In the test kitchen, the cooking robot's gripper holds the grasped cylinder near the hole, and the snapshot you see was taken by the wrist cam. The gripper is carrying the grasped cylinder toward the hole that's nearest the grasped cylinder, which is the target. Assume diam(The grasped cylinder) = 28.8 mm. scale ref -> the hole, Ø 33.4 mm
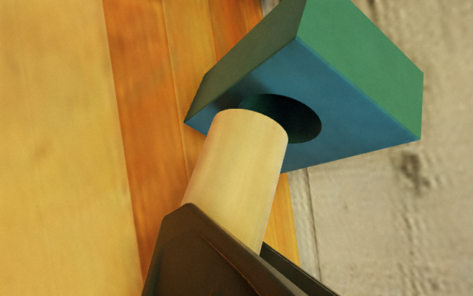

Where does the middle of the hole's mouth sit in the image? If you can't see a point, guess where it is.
(278, 121)
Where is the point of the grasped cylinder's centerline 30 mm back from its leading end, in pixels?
(226, 206)
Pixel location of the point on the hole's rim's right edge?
(319, 133)
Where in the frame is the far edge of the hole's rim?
(271, 140)
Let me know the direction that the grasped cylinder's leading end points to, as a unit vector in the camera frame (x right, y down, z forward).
[0.29, -0.87, 0.41]
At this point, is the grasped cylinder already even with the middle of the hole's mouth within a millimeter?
No
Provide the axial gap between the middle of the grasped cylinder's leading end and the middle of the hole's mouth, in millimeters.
9.3 mm
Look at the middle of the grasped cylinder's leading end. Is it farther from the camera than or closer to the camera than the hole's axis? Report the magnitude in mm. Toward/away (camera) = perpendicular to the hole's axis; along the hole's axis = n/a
Closer, 3.0 mm
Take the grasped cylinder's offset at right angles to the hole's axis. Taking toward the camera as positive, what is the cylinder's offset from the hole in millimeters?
3.0 mm
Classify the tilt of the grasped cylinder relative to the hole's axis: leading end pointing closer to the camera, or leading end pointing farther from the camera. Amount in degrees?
Closer, 1 deg
